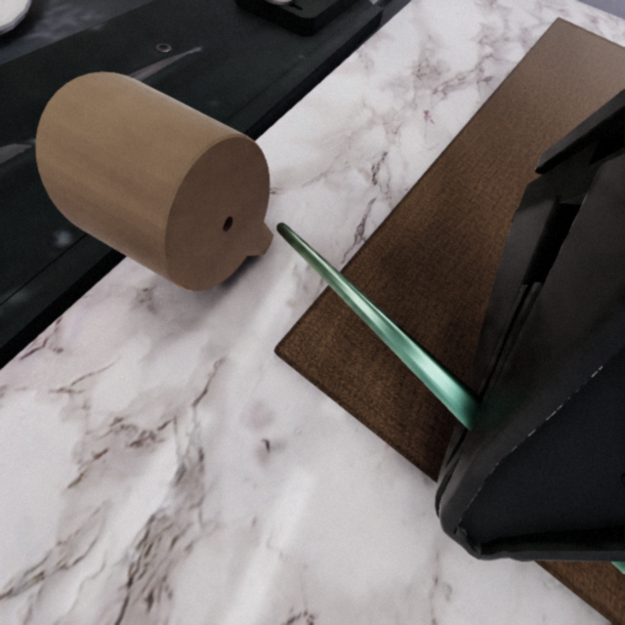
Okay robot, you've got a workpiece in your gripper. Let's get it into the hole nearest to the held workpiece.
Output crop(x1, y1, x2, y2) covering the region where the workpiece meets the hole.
crop(200, 130, 360, 290)
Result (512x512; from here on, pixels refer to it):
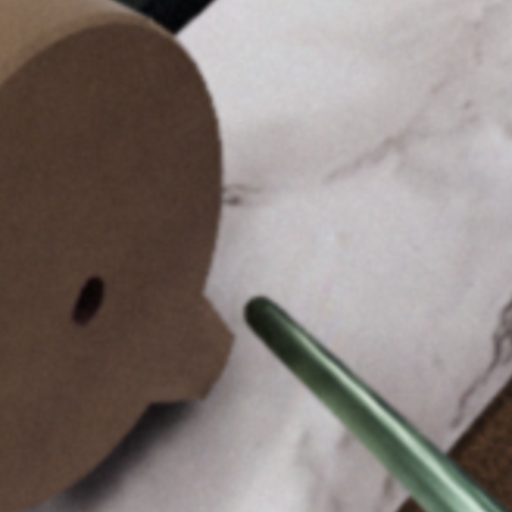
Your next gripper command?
Swing the workpiece's back end 14° up in the image and 6° farther from the camera, pivoting on its leading end. Move the workpiece 6.6 mm down in the image and 3.1 mm farther from the camera. Then guide it straight in.
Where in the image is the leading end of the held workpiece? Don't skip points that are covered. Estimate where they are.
(249, 303)
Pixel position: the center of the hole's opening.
(89, 301)
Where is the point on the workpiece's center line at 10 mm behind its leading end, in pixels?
(329, 379)
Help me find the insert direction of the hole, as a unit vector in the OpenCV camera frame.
[-0.87, -0.49, 0.09]
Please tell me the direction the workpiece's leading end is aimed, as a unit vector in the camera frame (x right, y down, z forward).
[-0.70, -0.70, 0.13]
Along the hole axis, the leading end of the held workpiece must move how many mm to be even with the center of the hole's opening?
15.2 mm
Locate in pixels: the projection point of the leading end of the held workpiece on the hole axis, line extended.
(227, 377)
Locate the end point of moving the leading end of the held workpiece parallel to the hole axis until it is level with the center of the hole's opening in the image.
(101, 223)
